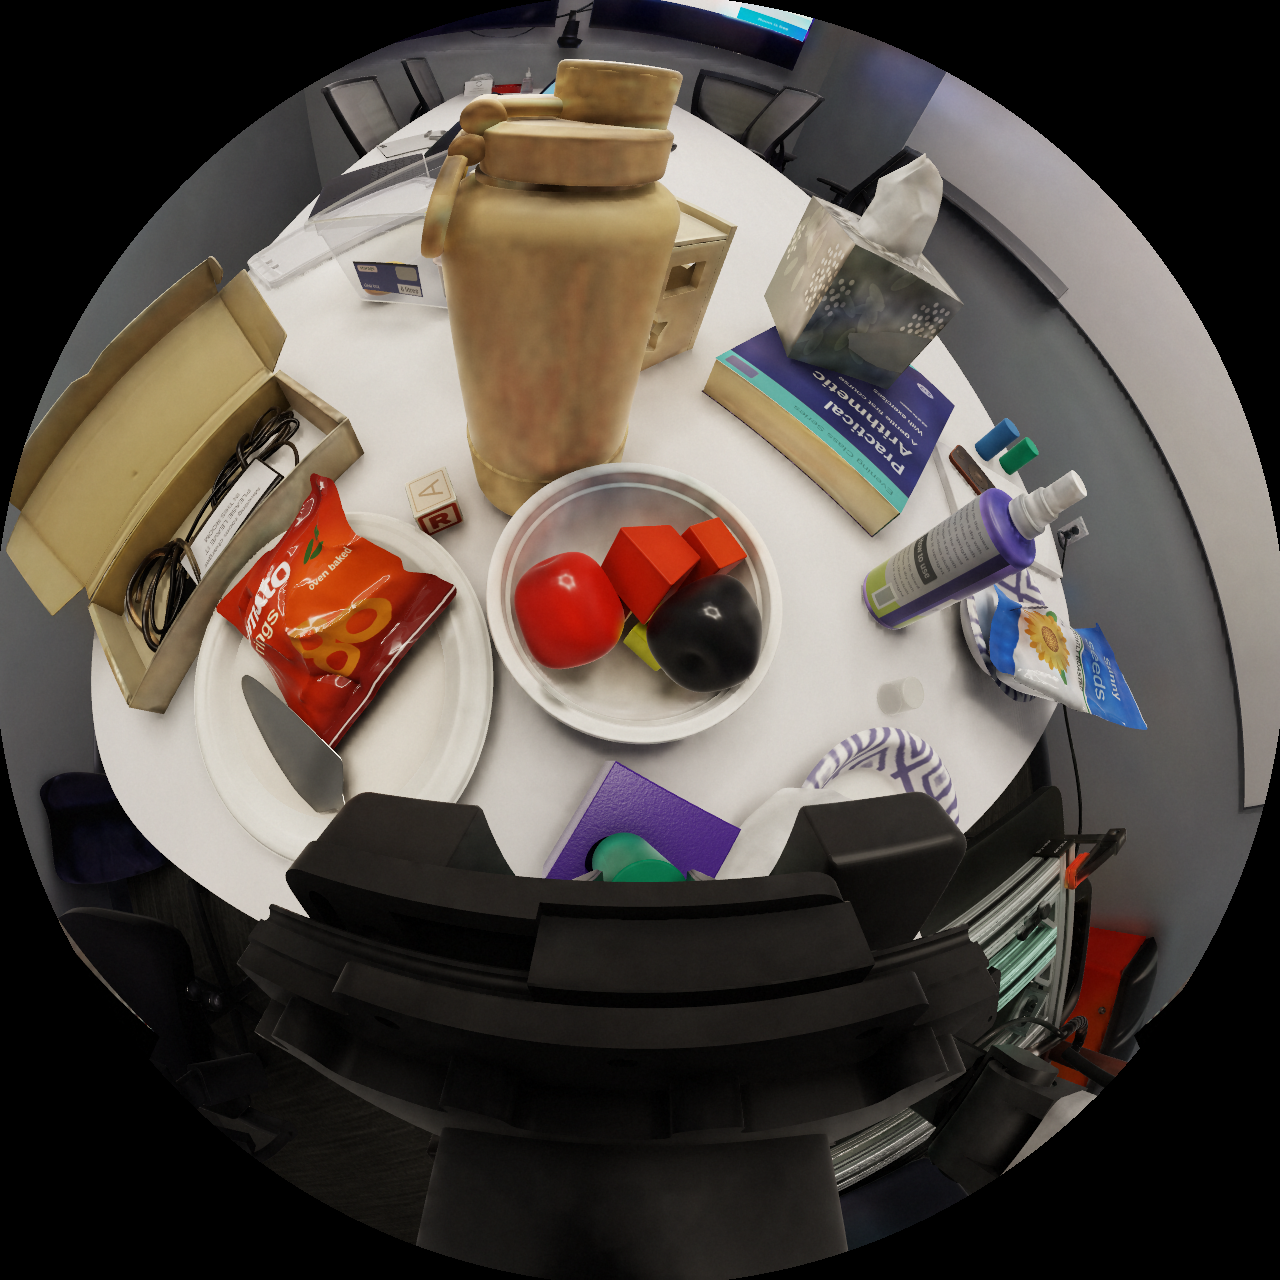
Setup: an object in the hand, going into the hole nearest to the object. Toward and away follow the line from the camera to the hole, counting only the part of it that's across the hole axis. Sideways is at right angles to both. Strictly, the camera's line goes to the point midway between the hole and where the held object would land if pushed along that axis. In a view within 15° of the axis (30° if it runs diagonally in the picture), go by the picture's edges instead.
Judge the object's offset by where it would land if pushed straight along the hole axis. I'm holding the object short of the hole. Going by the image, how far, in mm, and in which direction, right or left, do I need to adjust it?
3.4 mm, left
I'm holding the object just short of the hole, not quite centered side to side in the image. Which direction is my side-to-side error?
Rightward.
